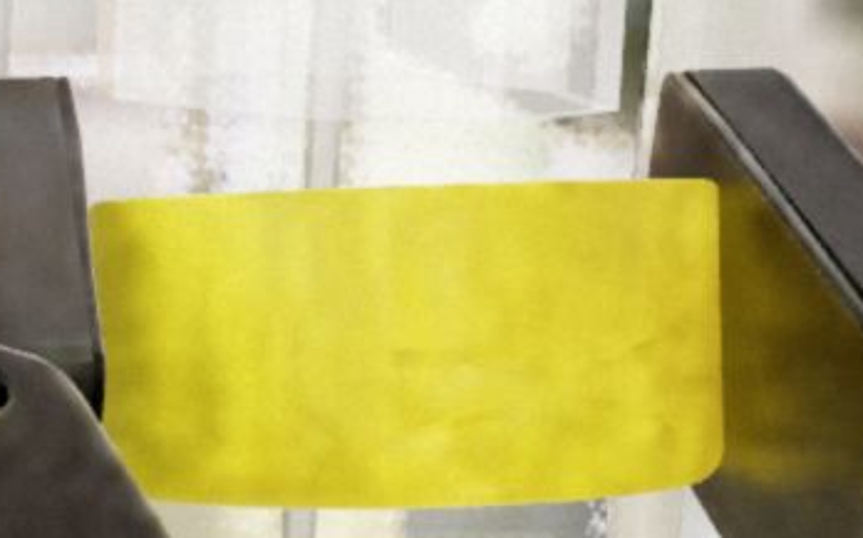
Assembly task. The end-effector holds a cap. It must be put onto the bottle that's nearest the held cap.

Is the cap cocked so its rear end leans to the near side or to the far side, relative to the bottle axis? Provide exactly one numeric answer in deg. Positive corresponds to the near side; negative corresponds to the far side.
+8
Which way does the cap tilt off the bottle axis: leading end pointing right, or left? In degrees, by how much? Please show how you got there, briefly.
Leading end at (398, 192)
10 mm back along its center line: (403, 372)
If it were straight, that would be at (386, 368)
The difference has a component of 17.0 px right
At about 18.14 px/mm, that's 17.0 / 18.14 = 0.9 mm
Its rear end leans asin(0.9 / 10) = 5° that way, so its leading end points left
Answer: 5° left
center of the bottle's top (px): (349, 97)
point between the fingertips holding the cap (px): (354, 206)
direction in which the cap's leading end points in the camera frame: [-0.03, -1.00, -0.02]
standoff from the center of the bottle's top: 5.1 mm
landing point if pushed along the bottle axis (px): (404, 100)
